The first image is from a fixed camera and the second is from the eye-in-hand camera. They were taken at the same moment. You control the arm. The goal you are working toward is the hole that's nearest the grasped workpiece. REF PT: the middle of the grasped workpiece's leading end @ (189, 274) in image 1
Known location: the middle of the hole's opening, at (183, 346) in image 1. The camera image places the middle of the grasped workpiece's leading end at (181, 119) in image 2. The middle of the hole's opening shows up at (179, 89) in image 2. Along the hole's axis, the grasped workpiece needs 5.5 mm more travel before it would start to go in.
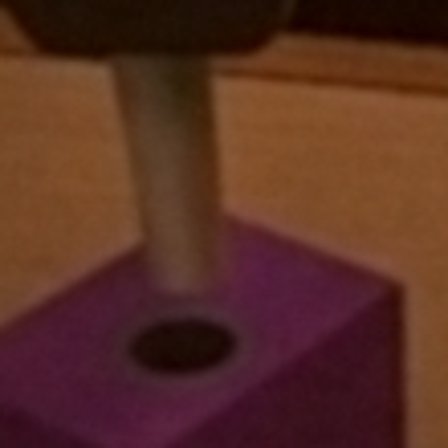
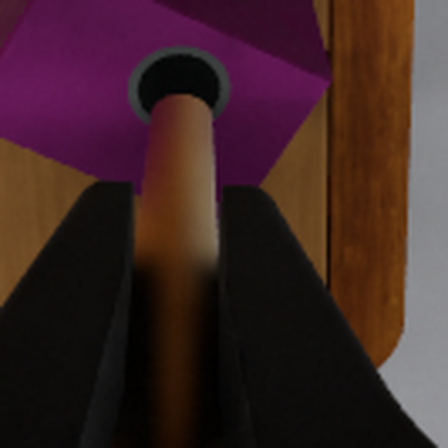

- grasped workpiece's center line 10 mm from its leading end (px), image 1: (169, 129)
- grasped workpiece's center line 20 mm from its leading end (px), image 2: (174, 297)
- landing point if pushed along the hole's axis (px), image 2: (177, 82)
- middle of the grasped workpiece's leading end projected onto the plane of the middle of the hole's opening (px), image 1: (195, 346)

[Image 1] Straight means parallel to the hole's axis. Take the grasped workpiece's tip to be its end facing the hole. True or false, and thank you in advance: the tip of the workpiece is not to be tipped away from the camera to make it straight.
False

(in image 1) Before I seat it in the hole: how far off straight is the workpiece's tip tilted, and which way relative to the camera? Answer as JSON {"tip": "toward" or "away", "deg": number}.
{"tip": "toward", "deg": 5}

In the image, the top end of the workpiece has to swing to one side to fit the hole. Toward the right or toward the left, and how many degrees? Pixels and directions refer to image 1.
Toward the right, 3°

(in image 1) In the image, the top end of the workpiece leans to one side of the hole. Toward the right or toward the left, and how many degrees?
Toward the left, 3°

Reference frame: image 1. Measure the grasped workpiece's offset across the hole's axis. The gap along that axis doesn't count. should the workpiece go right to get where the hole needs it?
no
